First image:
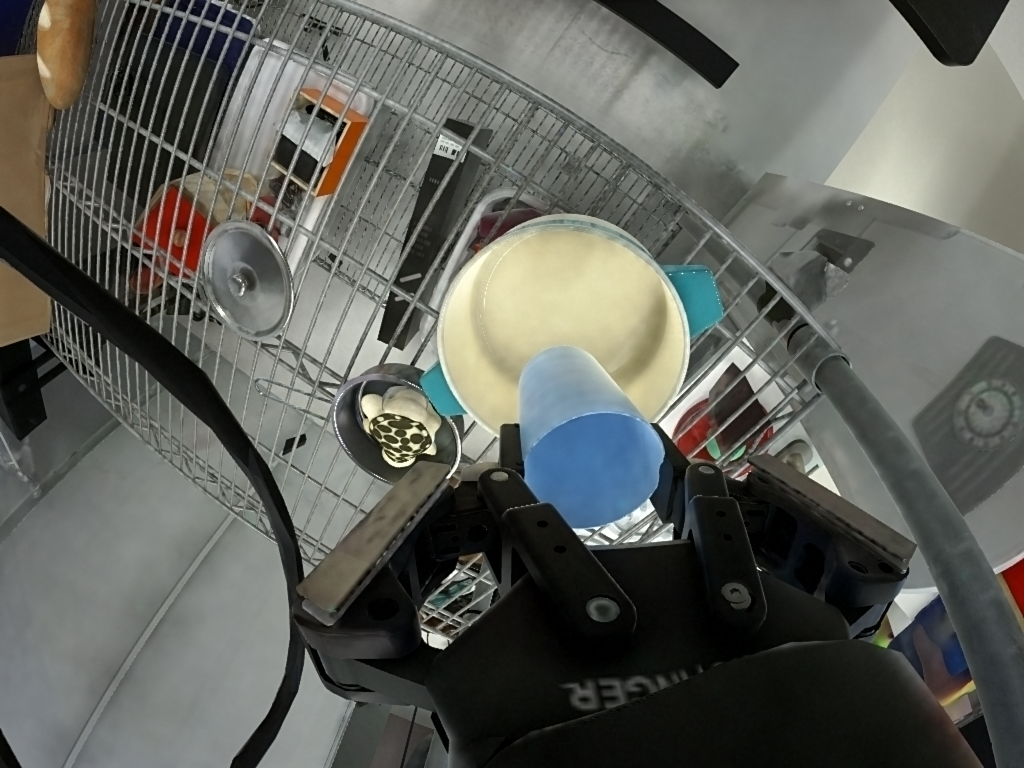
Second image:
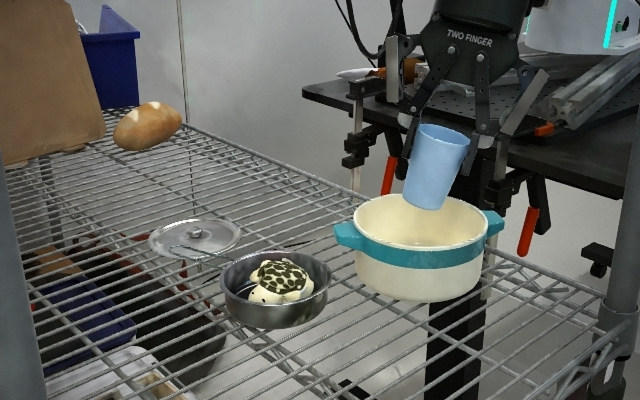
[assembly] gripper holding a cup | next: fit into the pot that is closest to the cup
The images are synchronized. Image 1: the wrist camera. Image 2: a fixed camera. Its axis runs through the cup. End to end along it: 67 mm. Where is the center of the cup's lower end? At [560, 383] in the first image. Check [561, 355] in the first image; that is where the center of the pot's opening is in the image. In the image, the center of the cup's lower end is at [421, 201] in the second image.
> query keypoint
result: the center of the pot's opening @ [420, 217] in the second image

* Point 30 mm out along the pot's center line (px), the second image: [421, 187]
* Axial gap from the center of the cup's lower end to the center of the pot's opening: 18.4 mm
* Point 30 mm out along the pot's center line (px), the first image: [556, 387]
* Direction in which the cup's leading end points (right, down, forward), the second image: [-0.24, 0.89, 0.38]
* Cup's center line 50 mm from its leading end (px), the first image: [584, 447]
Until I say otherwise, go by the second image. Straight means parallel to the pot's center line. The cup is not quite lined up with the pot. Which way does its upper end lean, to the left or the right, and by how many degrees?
To the right, 14.1°
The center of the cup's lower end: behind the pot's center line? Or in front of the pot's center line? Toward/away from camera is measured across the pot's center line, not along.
In front
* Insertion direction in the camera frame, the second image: [0.00, 0.92, 0.39]
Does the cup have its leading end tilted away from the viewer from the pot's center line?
No
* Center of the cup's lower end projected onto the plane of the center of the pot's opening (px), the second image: [420, 220]
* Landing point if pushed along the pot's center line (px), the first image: [563, 364]
